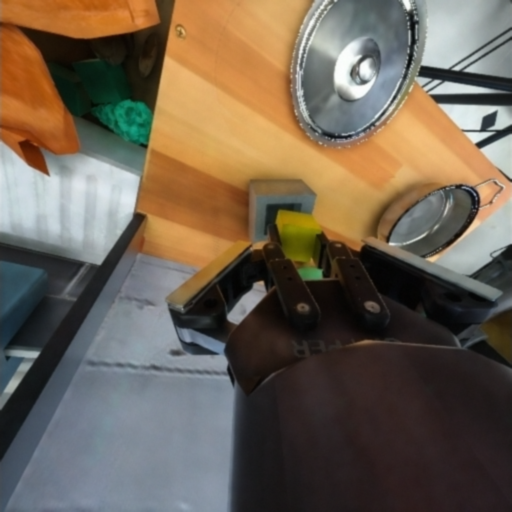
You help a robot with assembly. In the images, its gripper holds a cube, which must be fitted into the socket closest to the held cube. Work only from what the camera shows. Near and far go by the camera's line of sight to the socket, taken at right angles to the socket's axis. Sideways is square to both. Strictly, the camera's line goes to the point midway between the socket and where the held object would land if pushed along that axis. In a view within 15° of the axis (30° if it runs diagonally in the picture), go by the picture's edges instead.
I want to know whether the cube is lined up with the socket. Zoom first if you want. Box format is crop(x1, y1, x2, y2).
crop(240, 180, 340, 280)
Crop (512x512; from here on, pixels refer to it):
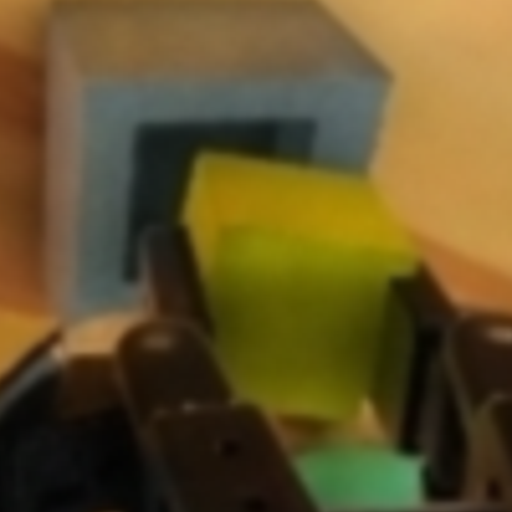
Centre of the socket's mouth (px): [216, 204]
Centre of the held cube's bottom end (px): [262, 244]
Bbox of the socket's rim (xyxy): [122, 118, 318, 284]
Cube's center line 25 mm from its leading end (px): [288, 316]
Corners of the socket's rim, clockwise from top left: [135, 121], [318, 118], [287, 277], [122, 284]
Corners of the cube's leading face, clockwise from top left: [197, 147], [373, 176], [320, 330], [159, 306]
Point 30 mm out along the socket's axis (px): [265, 300]
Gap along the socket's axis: 7.6 mm
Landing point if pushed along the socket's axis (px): [250, 222]
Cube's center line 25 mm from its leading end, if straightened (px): [309, 328]
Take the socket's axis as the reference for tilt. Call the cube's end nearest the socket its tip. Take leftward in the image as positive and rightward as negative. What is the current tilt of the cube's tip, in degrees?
-4°
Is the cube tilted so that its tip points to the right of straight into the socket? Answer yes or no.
yes
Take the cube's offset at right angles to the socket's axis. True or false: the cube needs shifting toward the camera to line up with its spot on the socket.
True
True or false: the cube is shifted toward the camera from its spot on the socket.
False
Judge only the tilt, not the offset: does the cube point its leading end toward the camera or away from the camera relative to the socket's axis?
Away
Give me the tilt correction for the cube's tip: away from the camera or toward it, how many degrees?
Toward the camera, 8°
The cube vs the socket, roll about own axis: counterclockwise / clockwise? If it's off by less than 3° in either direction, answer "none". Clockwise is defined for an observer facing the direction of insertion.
Clockwise
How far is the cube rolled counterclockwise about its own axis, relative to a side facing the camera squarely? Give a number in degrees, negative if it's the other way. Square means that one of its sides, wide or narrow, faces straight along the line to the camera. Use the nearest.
-33
